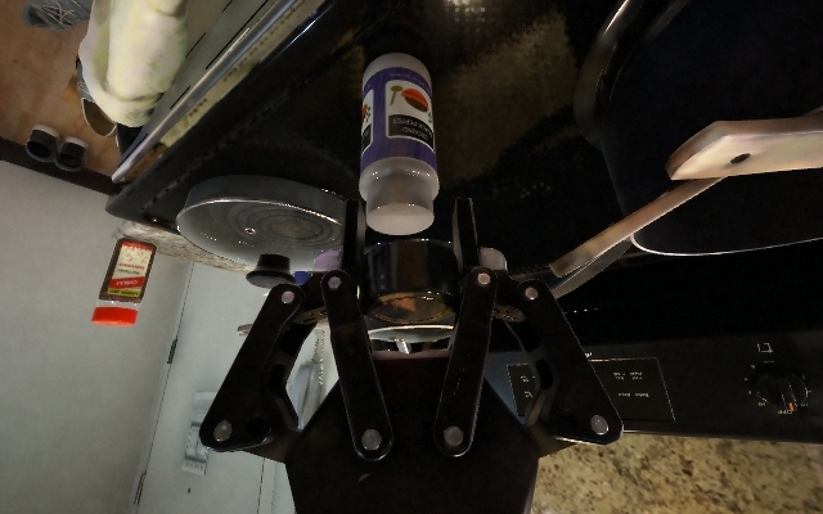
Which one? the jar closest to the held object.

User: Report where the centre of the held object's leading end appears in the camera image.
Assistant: (408, 265)
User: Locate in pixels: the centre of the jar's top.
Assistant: (400, 221)
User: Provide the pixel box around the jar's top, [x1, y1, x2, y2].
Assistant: [366, 203, 433, 235]
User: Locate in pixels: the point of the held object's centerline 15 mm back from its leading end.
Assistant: (410, 296)
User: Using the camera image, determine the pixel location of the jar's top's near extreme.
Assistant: (399, 203)
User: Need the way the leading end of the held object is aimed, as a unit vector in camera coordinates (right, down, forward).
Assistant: [-0.04, -0.88, 0.48]
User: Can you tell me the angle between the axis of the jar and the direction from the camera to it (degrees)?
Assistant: 62°
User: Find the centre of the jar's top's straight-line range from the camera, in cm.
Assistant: 17.9 cm
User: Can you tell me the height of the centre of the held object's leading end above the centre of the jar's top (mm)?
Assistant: 35 mm
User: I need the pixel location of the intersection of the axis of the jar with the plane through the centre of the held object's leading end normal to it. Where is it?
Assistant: (401, 280)
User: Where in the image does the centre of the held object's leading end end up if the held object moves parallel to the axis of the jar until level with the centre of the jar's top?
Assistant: (406, 199)
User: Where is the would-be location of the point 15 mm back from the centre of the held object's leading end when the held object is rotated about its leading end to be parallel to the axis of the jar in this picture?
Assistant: (409, 297)
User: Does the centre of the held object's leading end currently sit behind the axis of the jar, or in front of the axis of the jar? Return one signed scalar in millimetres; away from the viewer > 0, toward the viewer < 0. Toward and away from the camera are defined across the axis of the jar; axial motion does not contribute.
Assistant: -23
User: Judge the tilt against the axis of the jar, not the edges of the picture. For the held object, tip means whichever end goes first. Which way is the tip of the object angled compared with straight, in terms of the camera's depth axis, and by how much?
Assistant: Away from the camera, 8°
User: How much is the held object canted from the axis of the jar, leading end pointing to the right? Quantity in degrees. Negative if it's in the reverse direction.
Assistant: 0
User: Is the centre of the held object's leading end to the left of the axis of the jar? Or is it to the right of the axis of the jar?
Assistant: right
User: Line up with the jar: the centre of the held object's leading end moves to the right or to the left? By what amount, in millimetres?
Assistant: left, 4 mm
